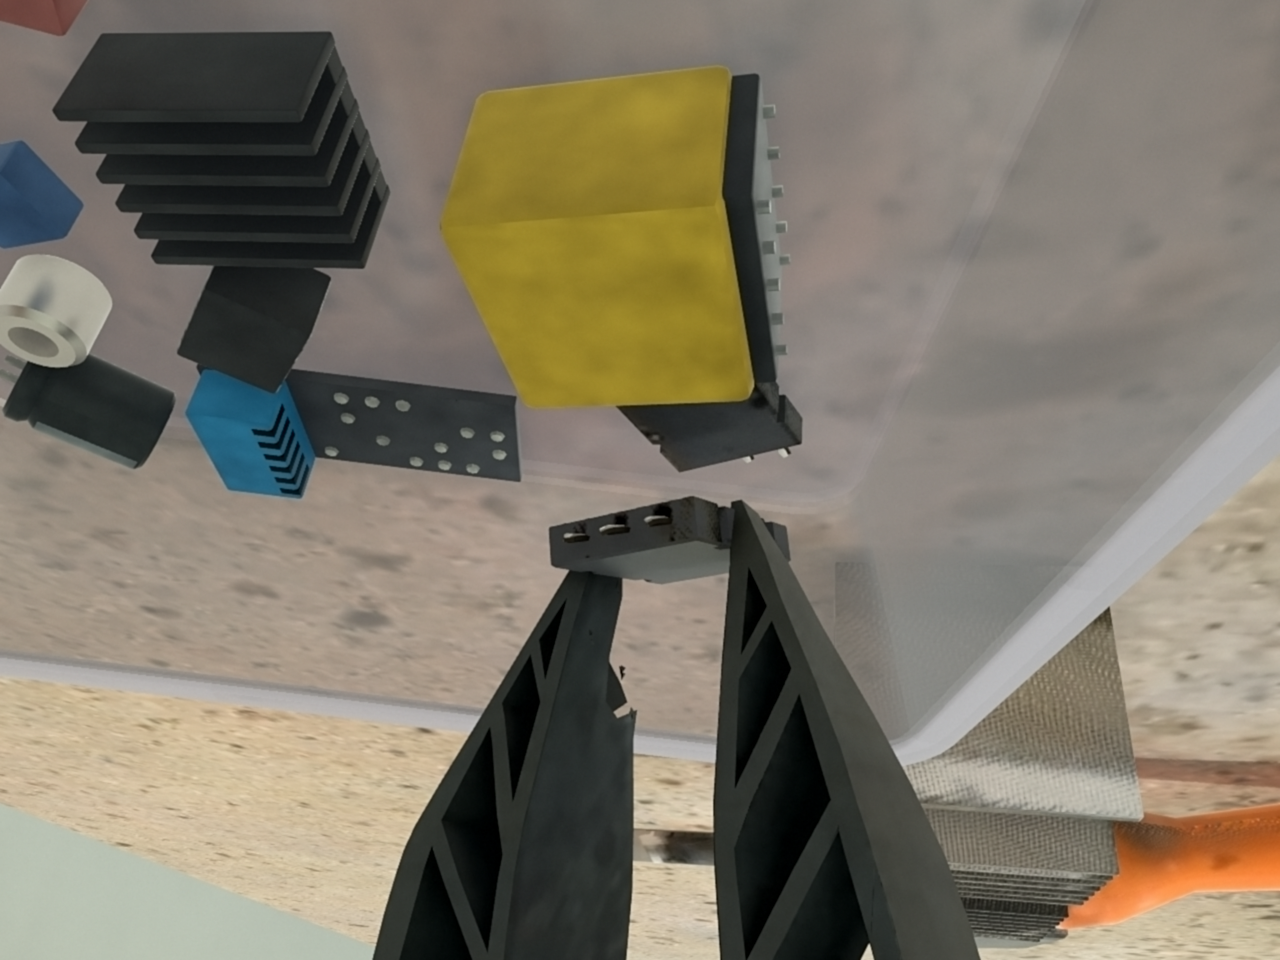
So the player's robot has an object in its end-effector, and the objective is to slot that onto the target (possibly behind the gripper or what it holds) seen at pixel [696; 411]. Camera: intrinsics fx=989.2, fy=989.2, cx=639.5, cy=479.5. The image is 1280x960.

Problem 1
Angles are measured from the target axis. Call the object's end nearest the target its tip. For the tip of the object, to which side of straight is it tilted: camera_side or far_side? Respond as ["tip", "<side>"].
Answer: ["tip", "camera_side"]

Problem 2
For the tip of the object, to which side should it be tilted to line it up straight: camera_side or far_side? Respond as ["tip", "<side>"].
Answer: ["tip", "far_side"]

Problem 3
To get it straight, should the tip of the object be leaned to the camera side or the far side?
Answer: Lean it 18° to the far side.

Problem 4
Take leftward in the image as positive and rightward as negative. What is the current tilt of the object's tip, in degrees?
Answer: 11°

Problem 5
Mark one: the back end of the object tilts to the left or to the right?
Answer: right

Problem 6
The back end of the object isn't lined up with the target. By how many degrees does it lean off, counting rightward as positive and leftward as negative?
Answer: +11°

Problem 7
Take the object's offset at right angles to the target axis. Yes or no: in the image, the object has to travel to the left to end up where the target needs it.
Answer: No
